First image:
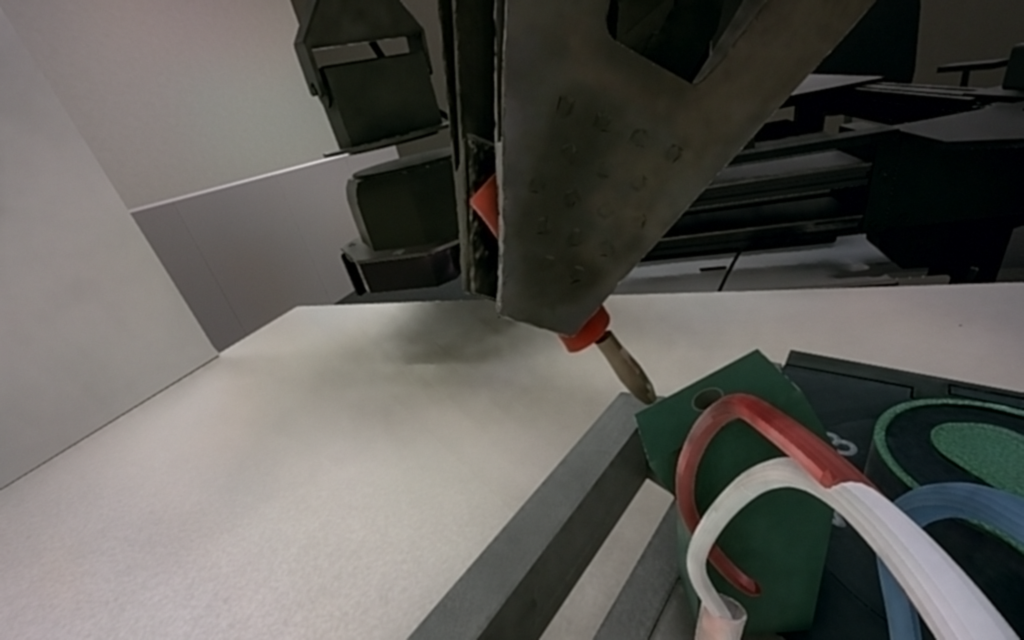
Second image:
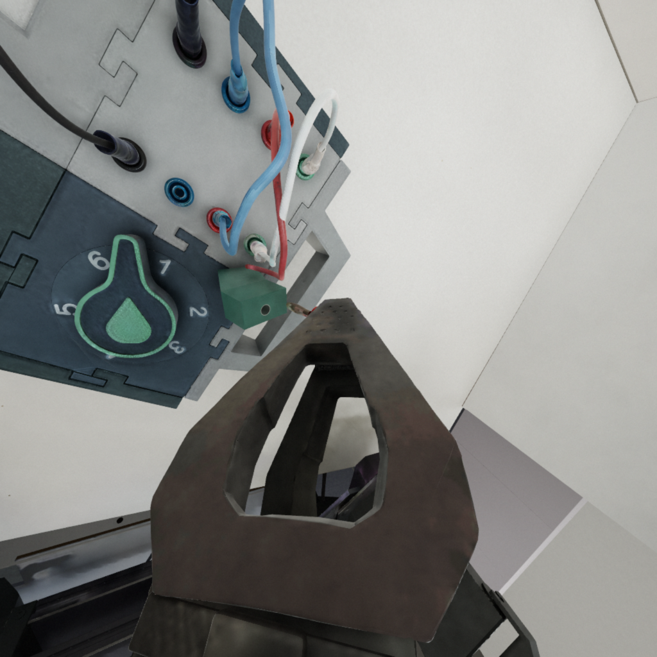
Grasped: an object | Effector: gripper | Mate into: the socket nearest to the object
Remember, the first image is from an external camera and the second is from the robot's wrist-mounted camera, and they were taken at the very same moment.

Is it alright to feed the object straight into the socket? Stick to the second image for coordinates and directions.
Not yet. Shift the object 7 mm toward the bottom of the picture and 4 mm to the near side. Then guide it straight in.

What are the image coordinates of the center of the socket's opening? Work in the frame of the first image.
(707, 399)

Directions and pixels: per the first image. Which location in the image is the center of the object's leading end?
(650, 400)

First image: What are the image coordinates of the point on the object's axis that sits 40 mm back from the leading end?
(510, 203)

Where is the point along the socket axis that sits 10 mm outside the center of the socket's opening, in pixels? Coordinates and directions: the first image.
(678, 357)

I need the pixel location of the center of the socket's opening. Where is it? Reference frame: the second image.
(265, 309)

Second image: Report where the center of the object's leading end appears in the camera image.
(287, 304)

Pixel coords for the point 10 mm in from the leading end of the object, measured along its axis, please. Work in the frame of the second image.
(302, 311)

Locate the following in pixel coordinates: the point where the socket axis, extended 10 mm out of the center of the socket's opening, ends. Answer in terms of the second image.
(279, 317)

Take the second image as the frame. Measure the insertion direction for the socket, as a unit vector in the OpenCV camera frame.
[-0.76, -0.36, 0.53]

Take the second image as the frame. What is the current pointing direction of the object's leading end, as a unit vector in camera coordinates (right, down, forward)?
[-0.76, -0.37, 0.54]

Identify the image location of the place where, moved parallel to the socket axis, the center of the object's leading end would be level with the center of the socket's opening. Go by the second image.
(277, 300)

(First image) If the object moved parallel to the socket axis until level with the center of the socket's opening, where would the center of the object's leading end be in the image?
(672, 429)
